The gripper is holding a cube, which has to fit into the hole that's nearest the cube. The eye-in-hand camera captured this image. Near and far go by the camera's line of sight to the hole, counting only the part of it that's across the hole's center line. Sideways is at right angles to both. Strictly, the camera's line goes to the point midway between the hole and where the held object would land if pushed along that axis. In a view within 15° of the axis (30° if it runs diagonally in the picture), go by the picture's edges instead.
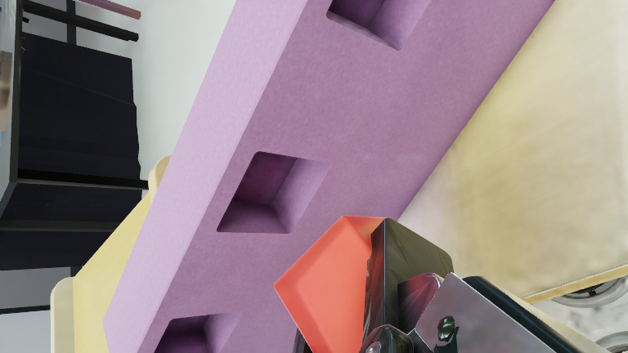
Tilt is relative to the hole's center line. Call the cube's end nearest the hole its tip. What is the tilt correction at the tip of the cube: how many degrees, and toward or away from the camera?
13° away from the camera
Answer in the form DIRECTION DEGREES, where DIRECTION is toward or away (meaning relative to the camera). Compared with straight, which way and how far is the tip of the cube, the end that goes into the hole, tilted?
toward 13
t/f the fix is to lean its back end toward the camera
true
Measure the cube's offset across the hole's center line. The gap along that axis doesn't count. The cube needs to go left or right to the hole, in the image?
Left
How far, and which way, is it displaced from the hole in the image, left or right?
5.3 mm right
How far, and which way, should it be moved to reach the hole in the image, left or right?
5.3 mm left
